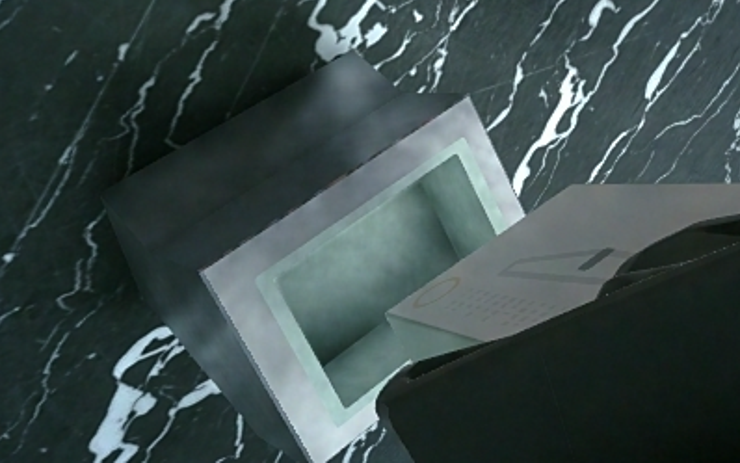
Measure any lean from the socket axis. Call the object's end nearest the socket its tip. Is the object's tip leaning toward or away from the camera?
It's leaning away from the camera.
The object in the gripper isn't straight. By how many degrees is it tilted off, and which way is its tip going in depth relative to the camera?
10°, tip away from the camera
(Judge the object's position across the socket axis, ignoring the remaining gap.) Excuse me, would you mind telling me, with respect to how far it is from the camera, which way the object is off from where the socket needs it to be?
Too far from the camera
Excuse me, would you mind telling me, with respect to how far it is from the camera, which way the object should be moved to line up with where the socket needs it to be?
Nearer the camera
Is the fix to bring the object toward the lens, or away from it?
Toward the lens, 10 mm.
